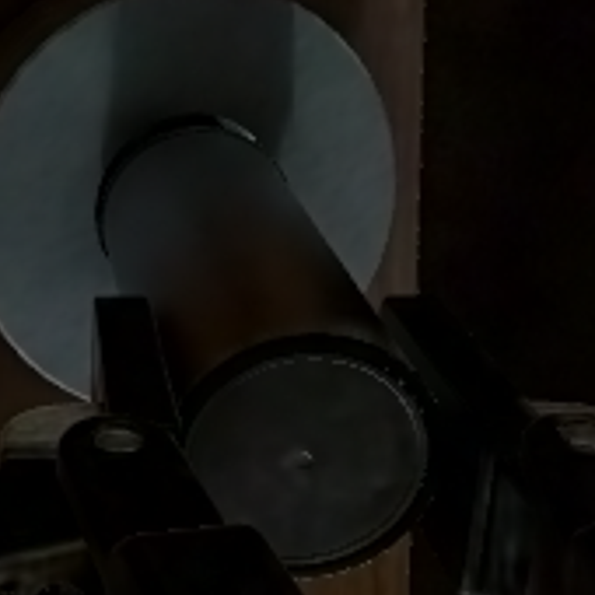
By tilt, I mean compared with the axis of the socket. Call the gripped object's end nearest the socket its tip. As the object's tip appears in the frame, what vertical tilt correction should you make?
Tip tilted down
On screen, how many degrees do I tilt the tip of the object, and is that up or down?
5°, down
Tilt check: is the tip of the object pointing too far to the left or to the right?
right
